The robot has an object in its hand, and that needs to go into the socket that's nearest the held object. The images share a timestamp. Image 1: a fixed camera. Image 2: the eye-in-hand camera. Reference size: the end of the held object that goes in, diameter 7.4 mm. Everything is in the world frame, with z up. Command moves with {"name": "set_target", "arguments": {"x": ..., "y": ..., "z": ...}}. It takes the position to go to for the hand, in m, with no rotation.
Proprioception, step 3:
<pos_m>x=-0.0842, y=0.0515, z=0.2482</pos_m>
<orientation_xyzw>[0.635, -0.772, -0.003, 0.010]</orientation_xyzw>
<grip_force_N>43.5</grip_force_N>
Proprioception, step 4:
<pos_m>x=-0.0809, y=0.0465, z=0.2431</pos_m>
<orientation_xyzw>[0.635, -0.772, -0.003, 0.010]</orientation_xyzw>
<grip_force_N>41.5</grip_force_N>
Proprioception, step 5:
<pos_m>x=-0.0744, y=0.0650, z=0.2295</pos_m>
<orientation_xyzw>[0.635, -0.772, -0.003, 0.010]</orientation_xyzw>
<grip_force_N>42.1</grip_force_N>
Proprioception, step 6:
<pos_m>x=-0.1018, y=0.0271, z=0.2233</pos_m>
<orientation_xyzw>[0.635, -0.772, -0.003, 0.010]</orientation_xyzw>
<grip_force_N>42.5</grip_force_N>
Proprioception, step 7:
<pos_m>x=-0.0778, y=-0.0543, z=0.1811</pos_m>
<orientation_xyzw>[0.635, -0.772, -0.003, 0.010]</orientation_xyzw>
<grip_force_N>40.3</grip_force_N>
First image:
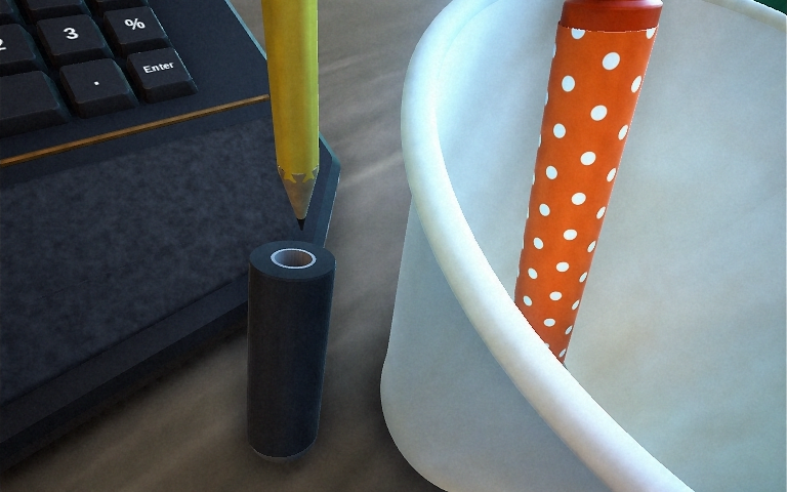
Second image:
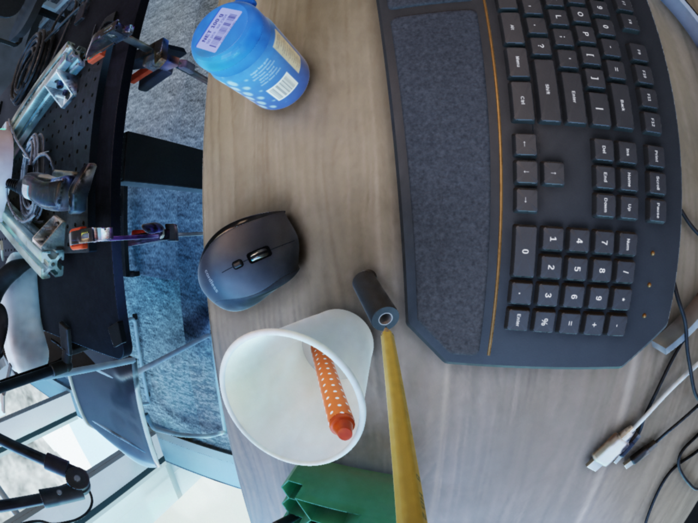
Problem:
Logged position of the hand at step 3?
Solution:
x=-0.0842, y=0.0515, z=0.2482
